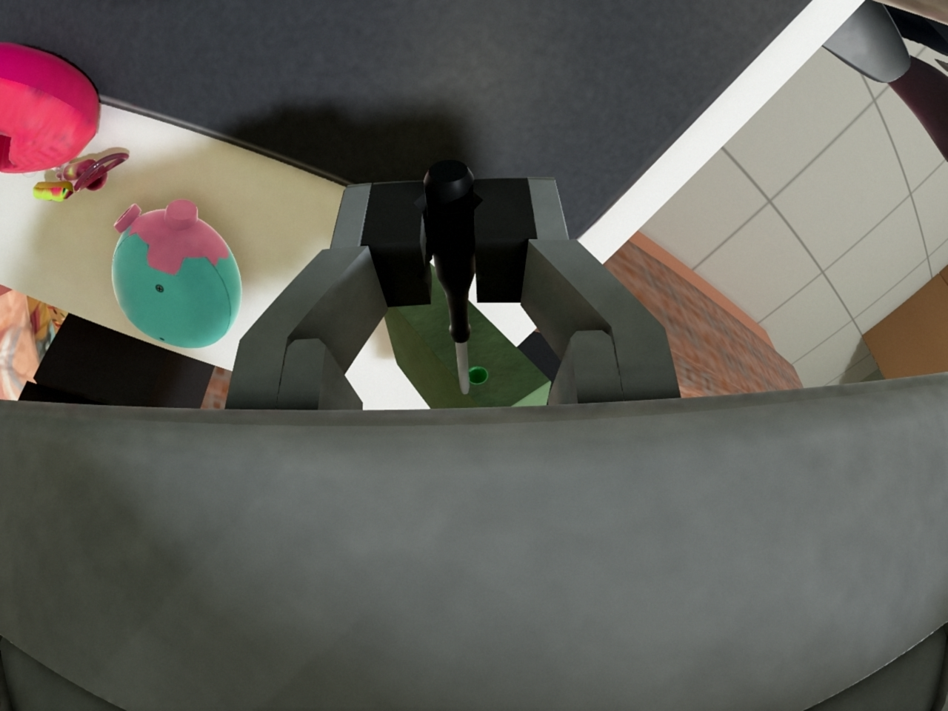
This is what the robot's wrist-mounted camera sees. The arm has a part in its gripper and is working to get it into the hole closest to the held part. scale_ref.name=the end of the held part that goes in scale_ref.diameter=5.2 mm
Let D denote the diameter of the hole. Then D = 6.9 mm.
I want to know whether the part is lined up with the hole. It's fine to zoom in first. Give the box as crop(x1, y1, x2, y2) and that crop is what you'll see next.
crop(390, 320, 510, 440)
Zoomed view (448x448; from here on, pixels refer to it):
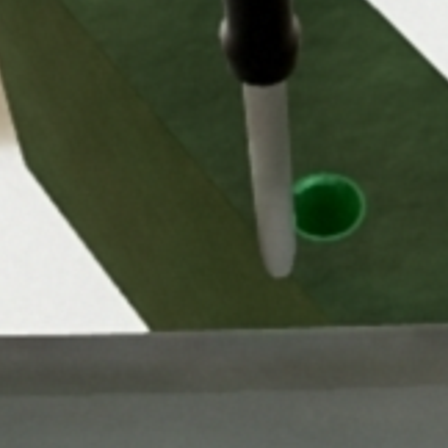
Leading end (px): x=279, y=273
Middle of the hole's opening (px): x=324, y=206
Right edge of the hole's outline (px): x=361, y=204
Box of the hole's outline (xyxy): [287, 176, 360, 236]
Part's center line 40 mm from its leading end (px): x=259, y=24
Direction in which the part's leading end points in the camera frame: [0.02, 0.50, 0.86]
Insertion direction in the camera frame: [0.02, 0.61, 0.79]
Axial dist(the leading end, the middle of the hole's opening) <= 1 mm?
Yes
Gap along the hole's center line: 0.1 mm
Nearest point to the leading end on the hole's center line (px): x=324, y=205
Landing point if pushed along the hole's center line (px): x=279, y=273
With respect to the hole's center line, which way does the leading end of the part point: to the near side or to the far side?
Far side
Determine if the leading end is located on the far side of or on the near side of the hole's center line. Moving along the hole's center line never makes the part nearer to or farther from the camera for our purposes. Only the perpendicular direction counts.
Near side
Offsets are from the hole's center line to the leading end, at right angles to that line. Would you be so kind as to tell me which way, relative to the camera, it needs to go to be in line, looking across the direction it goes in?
Away from the camera
